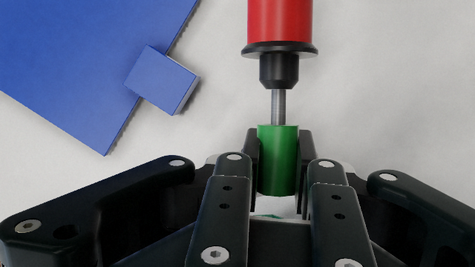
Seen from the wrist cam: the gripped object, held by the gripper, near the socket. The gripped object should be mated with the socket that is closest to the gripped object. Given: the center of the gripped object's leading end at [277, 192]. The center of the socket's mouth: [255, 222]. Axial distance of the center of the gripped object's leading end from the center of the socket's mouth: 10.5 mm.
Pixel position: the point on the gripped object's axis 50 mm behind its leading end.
[279, 70]
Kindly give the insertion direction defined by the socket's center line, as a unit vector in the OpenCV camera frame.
[0.16, 0.99, 0.06]
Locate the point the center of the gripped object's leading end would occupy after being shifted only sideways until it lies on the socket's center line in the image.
[251, 197]
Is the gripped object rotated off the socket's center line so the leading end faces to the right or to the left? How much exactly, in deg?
Left, 9°
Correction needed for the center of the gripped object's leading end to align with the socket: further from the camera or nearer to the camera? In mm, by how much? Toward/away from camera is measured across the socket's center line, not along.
Nearer, 3 mm
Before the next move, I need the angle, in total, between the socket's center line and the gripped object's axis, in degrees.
9°
